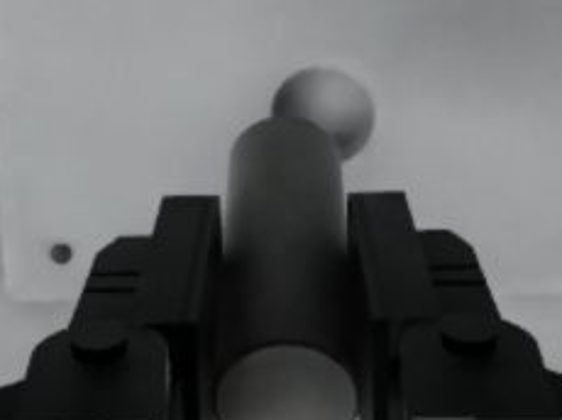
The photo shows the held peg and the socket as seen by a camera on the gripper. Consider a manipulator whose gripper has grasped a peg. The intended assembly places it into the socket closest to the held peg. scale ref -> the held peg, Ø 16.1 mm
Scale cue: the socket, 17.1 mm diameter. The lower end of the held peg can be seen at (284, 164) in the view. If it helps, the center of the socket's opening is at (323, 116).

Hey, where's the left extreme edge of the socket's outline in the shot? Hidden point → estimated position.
(270, 116)
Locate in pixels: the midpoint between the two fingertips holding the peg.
(285, 292)
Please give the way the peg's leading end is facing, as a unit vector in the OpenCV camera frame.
[0.00, -0.40, 0.92]
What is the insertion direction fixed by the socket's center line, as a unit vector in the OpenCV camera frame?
[0.01, -0.21, 0.98]
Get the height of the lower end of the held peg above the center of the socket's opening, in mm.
29 mm
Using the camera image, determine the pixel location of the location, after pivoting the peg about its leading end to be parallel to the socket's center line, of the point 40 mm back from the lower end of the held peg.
(279, 282)
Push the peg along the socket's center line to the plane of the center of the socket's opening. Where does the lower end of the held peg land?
(287, 104)
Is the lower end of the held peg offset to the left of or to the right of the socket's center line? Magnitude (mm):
left, 6 mm
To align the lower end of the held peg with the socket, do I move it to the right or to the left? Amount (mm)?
right, 6 mm
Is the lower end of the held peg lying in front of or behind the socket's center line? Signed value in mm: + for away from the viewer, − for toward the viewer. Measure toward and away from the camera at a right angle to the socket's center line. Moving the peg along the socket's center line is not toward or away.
-2
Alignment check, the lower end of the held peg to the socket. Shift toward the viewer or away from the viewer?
away
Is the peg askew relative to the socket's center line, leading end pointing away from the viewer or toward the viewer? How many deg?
toward, 12°
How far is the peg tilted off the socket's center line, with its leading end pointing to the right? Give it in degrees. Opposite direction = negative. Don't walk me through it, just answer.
-1
